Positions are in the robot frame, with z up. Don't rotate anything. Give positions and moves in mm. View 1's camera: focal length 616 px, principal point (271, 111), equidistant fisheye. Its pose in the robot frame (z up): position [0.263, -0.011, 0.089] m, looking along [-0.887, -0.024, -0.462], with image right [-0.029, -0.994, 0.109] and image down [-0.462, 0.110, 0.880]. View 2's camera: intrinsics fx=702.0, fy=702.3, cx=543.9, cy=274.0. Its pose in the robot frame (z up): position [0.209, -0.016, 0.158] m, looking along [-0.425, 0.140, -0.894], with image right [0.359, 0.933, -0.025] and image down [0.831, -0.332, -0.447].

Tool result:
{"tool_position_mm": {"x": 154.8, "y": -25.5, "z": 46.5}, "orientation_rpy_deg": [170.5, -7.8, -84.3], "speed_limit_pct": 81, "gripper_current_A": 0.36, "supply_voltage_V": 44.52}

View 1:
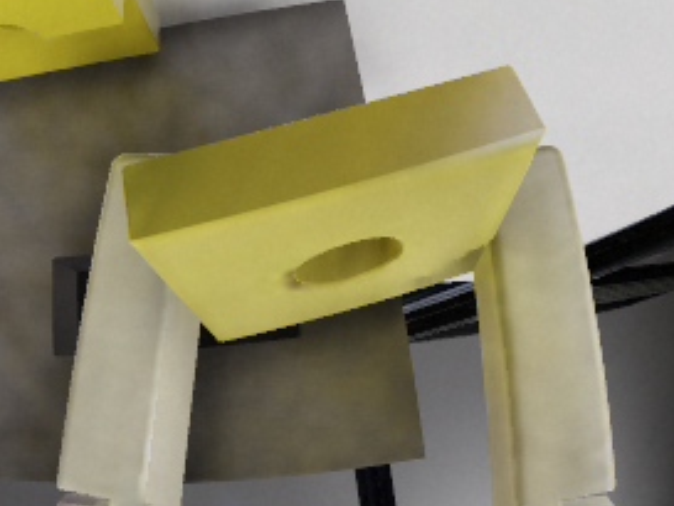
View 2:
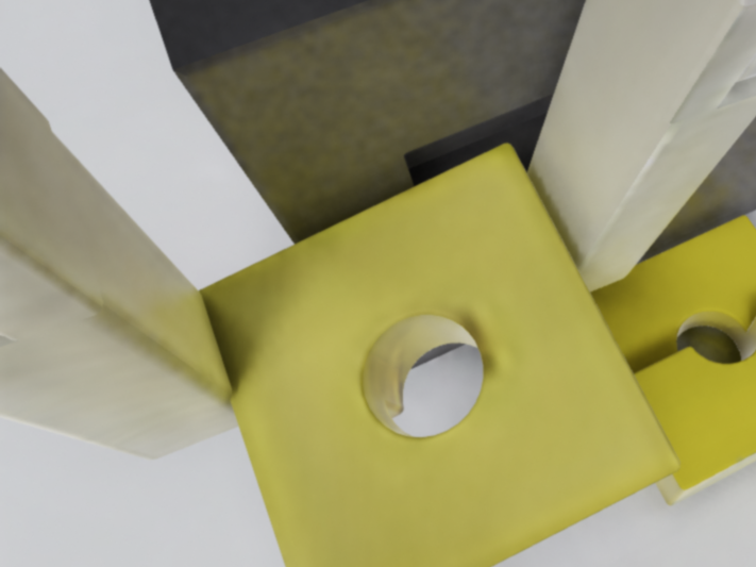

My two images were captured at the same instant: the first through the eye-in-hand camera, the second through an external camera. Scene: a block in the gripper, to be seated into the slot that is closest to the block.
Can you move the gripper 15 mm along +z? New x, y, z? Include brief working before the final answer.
Now at {"x": 154.8, "y": -25.5, "z": 46.5}
Move by {"x": 0.0, "y": 0.0, "z": 15.0}
x: 154.8 + 0.0 = 154.8
y: -25.5 + 0.0 = -25.5
z: 46.5 + 15.0 = 61.5
So: {"x": 154.8, "y": -25.5, "z": 61.5}

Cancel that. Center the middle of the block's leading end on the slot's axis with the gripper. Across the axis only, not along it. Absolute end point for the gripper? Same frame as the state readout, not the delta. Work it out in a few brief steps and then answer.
Now at {"x": 154.8, "y": -25.5, "z": 46.5}
Move by {"x": -3.1, "y": 33.8, "z": 2.6}
x: 154.8 - 3.1 = 151.7
y: -25.5 + 33.8 = 8.3
z: 46.5 + 2.6 = 49.1
So: {"x": 151.7, "y": 8.3, "z": 49.1}
